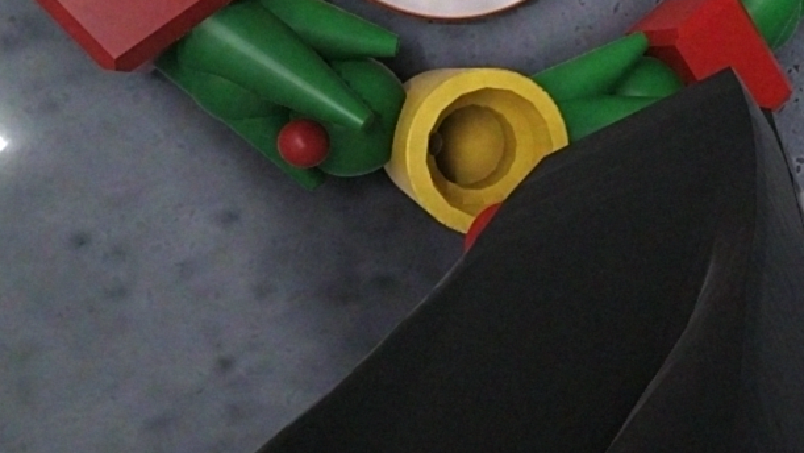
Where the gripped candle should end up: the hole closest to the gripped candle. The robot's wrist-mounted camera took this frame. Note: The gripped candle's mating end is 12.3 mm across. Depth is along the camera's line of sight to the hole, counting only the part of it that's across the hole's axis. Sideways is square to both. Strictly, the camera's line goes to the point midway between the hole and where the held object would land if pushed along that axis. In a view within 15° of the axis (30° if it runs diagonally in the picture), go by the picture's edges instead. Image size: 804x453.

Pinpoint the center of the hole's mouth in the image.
[491, 153]
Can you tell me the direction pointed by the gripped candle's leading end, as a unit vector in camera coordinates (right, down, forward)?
[-0.45, -0.02, 0.89]
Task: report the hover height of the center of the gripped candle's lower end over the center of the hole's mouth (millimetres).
5.4 mm
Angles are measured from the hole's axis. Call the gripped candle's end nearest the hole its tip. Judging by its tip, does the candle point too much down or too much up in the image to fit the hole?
down
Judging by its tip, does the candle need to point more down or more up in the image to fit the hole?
up
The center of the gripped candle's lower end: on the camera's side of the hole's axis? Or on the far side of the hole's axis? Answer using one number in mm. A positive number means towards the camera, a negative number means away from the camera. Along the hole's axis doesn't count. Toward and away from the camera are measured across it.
-6.2
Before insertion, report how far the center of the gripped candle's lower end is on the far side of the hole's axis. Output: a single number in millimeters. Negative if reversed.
6.2
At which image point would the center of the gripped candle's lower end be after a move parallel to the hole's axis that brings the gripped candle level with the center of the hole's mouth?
[492, 236]
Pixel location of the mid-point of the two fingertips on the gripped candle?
[741, 238]
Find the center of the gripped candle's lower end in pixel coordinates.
[504, 244]
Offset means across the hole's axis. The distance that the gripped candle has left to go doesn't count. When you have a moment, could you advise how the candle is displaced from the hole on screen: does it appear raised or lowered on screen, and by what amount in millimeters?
Lowered, 10.4 mm
